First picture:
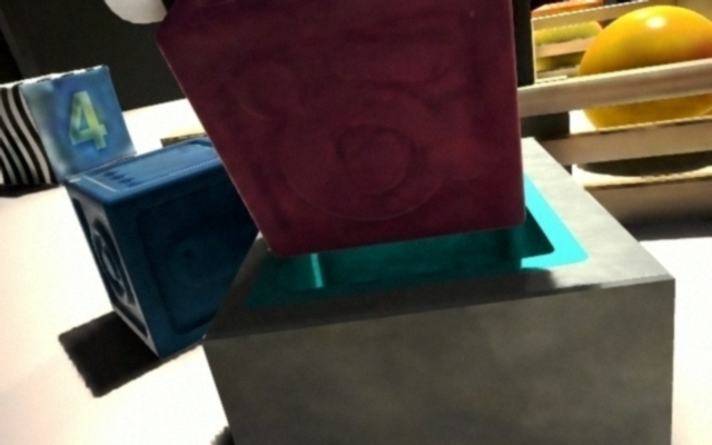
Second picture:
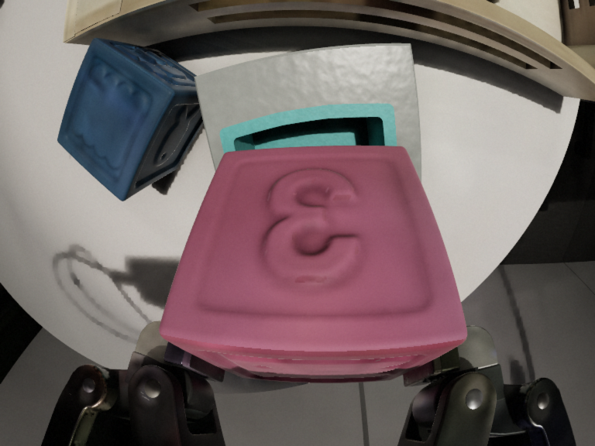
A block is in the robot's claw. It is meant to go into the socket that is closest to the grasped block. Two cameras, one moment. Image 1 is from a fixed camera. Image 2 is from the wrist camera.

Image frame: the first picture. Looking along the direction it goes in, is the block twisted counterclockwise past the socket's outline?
No.
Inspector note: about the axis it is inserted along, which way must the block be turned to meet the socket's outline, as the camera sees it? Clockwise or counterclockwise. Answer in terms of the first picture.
counterclockwise
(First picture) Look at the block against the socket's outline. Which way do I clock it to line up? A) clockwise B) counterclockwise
B
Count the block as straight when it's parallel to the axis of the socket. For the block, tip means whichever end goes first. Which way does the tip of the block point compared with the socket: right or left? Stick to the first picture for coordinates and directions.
Right
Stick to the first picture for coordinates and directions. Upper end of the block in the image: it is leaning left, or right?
left
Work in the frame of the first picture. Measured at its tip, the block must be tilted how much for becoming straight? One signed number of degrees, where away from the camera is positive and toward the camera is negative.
-23°
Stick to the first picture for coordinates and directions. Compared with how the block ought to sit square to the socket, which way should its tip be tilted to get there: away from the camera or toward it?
Toward it
